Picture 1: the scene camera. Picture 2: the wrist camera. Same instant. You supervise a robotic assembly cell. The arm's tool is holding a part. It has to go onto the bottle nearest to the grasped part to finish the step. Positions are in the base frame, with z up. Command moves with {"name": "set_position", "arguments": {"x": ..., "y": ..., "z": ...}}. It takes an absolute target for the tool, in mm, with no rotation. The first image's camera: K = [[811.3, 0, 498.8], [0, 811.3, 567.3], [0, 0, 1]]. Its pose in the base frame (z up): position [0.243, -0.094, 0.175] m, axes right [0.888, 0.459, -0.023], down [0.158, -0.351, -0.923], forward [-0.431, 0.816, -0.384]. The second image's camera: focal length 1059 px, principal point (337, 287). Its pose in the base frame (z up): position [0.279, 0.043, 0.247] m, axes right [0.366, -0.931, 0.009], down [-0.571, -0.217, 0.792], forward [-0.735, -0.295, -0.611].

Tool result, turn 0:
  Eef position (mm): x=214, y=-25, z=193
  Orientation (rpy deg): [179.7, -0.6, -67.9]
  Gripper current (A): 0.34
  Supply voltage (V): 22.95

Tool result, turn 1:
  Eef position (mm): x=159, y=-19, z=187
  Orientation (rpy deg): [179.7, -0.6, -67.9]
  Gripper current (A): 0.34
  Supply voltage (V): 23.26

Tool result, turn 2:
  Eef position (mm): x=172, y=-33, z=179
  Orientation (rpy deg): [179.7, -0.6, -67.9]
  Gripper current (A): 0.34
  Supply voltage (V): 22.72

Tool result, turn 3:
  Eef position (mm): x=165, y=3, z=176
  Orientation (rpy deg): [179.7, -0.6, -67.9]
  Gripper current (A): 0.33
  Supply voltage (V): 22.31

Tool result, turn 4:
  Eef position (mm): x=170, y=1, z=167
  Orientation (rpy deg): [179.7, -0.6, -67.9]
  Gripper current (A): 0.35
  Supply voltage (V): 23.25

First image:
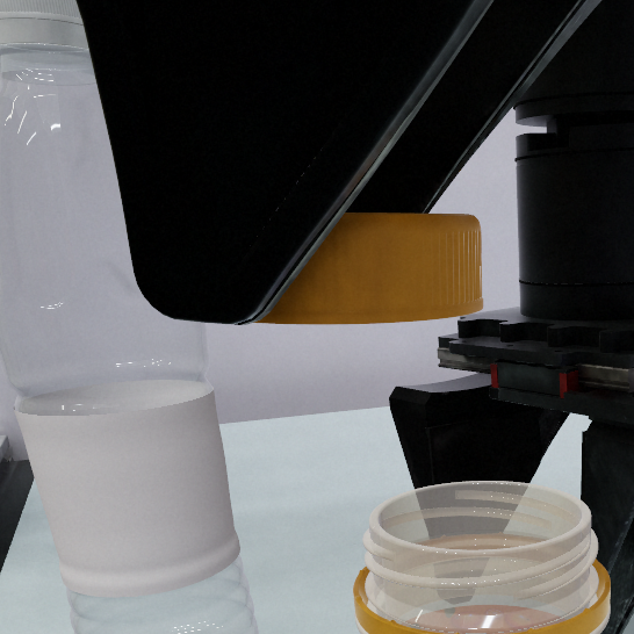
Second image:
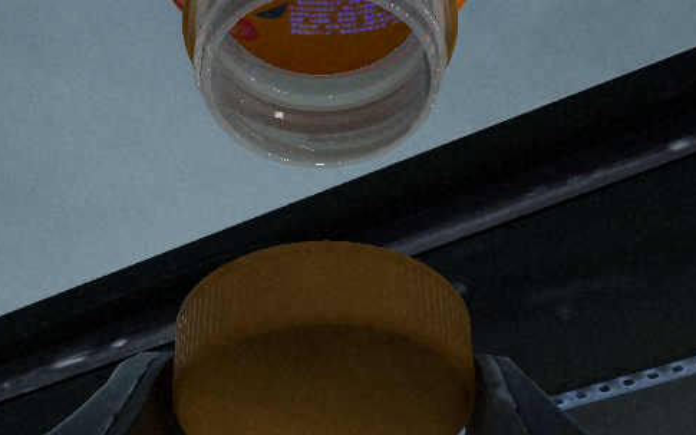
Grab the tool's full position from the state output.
x=170, y=1, z=167

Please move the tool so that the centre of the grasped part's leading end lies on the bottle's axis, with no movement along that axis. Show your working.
Now at x=170, y=1, z=167
Move by x=17, y=7, z=0
x: 170 + 17 = 187
y: 1 + 7 = 8
z: 167 + 0 = 167
=> {"name": "set_position", "arguments": {"x": 187, "y": 8, "z": 167}}

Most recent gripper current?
0.35 A

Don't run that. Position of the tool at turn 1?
x=159, y=-19, z=187

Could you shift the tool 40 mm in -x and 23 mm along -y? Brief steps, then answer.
Now at x=170, y=1, z=167
Move by x=-40, y=-23, z=0
x: 170 - 40 = 130
y: 1 - 23 = -22
z: 167 + 0 = 167
=> {"name": "set_position", "arguments": {"x": 130, "y": -22, "z": 167}}
